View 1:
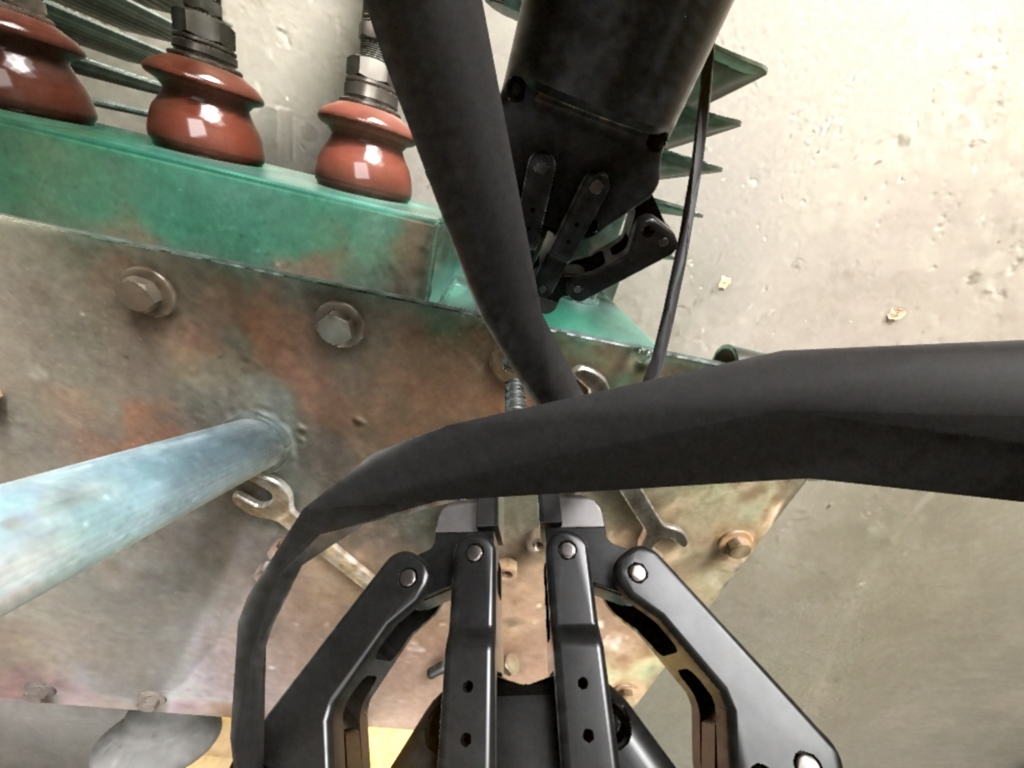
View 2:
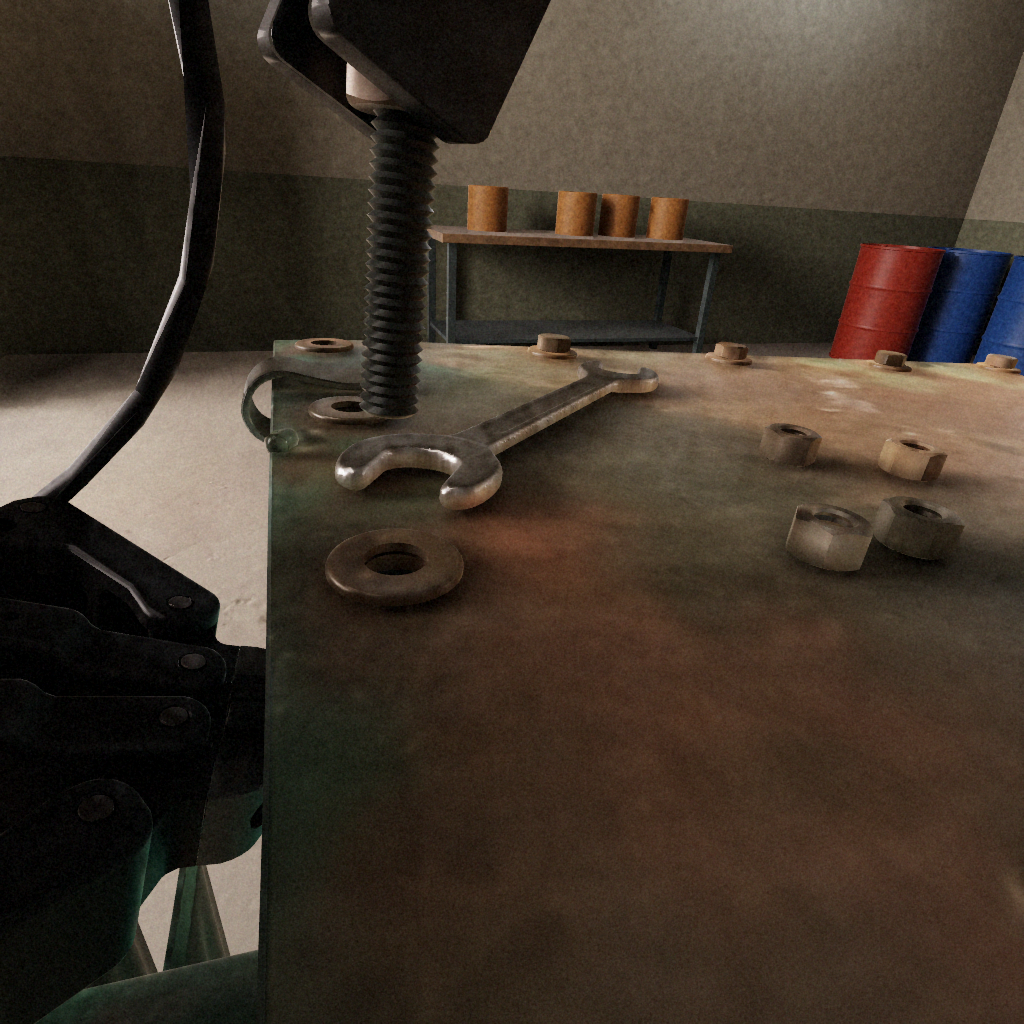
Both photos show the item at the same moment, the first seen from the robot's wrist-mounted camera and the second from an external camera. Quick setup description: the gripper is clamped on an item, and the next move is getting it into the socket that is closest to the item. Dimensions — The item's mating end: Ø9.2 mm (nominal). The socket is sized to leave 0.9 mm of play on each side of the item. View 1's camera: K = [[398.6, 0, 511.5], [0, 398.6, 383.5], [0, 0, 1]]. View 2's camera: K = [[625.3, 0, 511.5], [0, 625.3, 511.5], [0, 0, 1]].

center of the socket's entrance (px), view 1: (512, 363)
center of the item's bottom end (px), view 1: (514, 385)
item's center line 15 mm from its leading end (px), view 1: (515, 403)
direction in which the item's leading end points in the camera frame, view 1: [-0.02, -0.52, 0.86]
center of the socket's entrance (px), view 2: (395, 559)
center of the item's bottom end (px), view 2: (388, 412)
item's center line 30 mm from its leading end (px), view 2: (401, 200)
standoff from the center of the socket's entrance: 26.8 mm
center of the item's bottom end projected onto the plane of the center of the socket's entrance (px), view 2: (386, 560)
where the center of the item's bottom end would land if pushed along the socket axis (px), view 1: (513, 361)
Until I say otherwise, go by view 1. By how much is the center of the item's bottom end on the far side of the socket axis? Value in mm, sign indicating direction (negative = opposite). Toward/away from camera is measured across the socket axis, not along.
-1.6
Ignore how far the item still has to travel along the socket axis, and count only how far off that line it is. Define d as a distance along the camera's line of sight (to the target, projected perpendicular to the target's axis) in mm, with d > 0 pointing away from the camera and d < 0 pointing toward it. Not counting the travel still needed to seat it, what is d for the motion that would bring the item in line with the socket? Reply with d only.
1.6
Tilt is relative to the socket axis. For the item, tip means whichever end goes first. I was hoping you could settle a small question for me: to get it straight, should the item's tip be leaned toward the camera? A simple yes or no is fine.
No
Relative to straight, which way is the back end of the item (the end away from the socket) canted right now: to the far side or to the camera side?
Far side
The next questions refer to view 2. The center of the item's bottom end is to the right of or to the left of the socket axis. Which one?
left
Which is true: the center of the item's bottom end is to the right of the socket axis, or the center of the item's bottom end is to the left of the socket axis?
left
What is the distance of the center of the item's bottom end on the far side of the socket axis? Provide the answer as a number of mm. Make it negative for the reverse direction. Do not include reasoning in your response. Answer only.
-0.4
